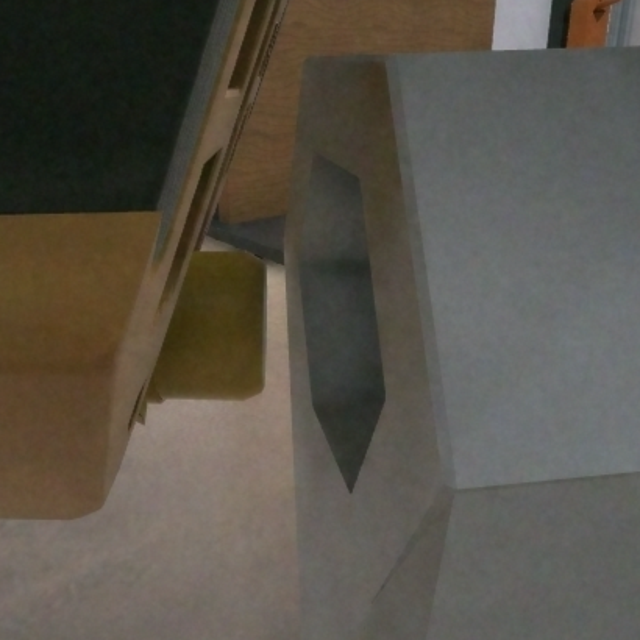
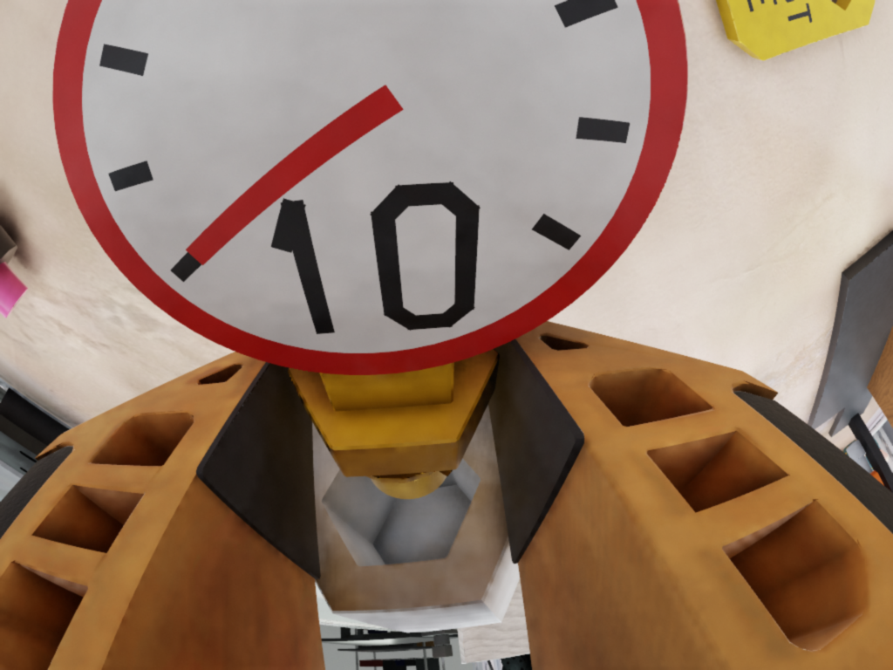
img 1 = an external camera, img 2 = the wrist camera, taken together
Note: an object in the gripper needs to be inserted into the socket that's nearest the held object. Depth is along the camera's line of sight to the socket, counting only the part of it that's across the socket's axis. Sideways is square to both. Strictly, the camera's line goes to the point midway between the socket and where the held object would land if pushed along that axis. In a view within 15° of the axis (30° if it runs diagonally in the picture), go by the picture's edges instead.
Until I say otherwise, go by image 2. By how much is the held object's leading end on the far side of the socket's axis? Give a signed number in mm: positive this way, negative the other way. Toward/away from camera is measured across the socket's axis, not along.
0

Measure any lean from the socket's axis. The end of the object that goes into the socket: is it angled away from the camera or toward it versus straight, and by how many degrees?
Away from the camera, 6°

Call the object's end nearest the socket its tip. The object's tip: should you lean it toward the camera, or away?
toward

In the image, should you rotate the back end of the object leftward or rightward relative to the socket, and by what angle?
Leftward, 8°

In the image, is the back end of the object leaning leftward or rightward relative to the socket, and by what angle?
Rightward, 8°
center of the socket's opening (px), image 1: [331, 314]
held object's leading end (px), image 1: [265, 326]
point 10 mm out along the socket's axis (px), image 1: [226, 322]
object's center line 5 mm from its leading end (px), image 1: [216, 325]
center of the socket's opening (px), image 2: [397, 492]
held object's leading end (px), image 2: [409, 465]
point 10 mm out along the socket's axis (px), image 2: [381, 470]
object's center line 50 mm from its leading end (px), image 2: [370, 210]
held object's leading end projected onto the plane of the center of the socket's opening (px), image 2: [416, 478]
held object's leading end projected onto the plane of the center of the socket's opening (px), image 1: [321, 322]

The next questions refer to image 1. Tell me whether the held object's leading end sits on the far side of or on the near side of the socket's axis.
far side

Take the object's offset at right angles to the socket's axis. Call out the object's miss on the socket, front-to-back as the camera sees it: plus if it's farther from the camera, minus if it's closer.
+5 mm

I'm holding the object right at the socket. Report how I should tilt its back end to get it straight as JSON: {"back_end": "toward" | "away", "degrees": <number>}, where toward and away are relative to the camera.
{"back_end": "toward", "degrees": 9}
